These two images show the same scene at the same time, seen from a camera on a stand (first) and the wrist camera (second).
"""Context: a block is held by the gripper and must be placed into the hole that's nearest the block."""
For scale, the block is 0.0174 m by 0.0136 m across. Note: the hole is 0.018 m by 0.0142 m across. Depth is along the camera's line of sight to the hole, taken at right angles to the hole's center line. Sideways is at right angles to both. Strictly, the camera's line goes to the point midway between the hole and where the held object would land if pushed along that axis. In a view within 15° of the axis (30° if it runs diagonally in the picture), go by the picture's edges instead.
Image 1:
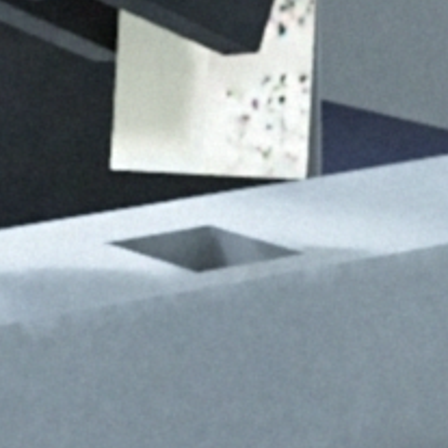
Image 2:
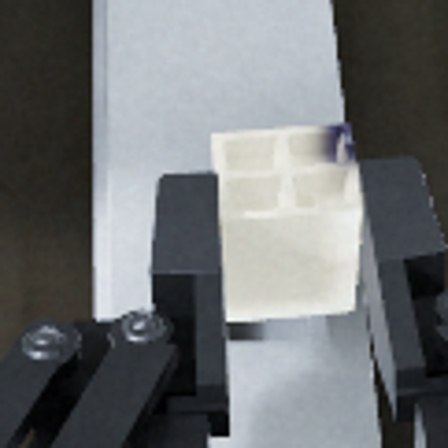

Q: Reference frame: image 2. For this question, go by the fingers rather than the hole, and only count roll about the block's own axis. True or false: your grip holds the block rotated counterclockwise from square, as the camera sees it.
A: True
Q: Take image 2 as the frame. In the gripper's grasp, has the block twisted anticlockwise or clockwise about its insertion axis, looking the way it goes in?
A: Anticlockwise
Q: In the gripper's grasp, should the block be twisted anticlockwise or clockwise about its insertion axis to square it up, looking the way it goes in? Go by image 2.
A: Clockwise
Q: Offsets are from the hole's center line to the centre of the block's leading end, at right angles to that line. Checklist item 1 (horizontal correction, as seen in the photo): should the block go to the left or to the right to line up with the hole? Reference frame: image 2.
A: Left
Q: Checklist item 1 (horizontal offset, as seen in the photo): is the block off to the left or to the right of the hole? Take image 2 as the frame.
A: Right
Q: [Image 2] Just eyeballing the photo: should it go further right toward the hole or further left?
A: It should go further left.
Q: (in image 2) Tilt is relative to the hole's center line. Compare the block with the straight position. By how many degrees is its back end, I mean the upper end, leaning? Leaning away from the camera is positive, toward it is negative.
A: +6°
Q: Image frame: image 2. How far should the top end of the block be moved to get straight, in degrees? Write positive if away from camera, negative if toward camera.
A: -6°
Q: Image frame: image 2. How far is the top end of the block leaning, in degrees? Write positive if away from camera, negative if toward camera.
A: +6°
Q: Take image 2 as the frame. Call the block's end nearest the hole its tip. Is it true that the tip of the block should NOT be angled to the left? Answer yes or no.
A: no
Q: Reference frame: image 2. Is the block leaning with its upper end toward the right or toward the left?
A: Its upper end is leaning toward the left.
